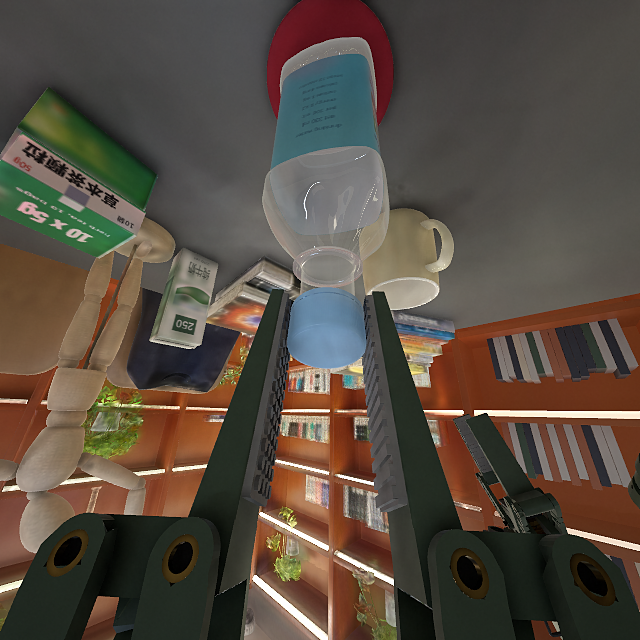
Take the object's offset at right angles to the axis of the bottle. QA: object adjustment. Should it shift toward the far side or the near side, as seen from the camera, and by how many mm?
Far side, 2 mm

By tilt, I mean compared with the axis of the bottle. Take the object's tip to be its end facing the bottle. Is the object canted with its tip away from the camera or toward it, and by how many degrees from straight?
Tip away from the camera, 19°

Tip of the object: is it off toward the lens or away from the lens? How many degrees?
Away from the lens, 19°

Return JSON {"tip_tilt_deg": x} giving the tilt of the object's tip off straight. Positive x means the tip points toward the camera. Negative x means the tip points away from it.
{"tip_tilt_deg": -19}
